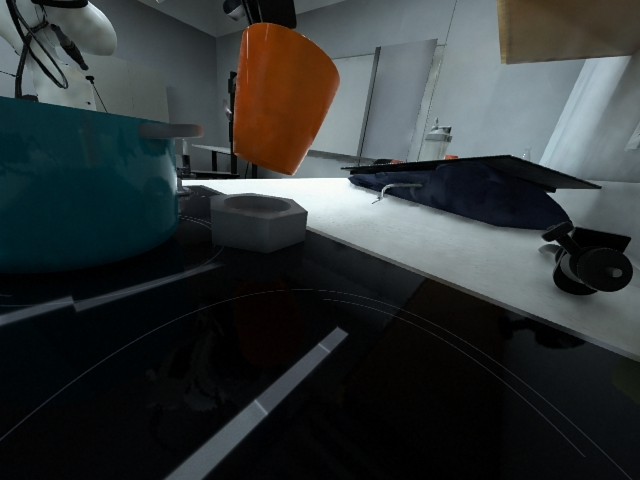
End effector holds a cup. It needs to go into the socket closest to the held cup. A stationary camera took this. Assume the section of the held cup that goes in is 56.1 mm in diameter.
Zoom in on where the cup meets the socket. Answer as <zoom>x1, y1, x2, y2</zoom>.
<zoom>160, 0, 400, 240</zoom>
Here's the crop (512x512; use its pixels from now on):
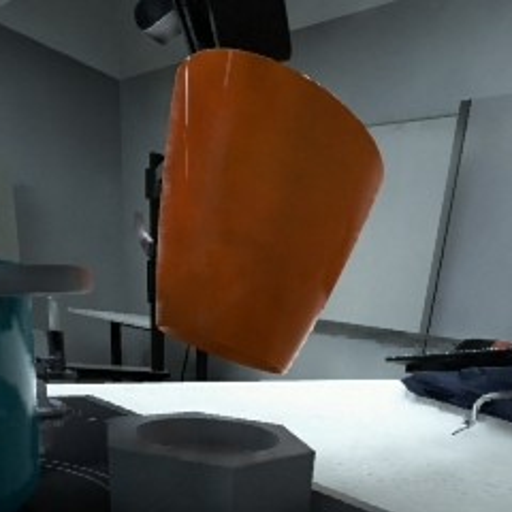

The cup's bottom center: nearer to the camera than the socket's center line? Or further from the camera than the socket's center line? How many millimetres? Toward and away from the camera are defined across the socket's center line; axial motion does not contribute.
Hard to tell from this view: probably between 10.0 mm nearer and 5.0 mm further. A closer look or another angle would help.

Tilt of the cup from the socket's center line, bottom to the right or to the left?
Left

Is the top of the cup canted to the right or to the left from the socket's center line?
Right

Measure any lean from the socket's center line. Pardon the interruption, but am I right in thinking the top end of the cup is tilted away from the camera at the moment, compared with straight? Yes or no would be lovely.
Yes

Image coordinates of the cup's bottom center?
(222, 352)

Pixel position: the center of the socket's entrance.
(210, 433)

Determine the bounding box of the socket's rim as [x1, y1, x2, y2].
[135, 417, 280, 453]

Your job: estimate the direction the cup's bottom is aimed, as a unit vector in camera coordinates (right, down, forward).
[-0.31, 0.94, 0.13]

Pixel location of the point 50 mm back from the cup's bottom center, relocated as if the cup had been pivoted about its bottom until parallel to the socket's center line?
(228, 203)

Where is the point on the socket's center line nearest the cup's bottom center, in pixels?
(213, 350)

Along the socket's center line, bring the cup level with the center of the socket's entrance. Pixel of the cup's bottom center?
(219, 435)
